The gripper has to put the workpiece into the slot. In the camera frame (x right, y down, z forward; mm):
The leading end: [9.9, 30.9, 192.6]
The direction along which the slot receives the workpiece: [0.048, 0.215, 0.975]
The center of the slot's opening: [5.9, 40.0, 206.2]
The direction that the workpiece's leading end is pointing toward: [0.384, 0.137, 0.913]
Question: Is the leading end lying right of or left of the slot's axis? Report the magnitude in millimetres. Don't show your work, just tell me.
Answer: 4.7 mm right
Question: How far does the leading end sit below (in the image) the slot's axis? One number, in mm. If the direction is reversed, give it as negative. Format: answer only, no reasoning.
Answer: -6.0
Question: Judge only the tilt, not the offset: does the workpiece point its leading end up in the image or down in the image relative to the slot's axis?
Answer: Up
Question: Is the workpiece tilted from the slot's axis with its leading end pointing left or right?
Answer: Right
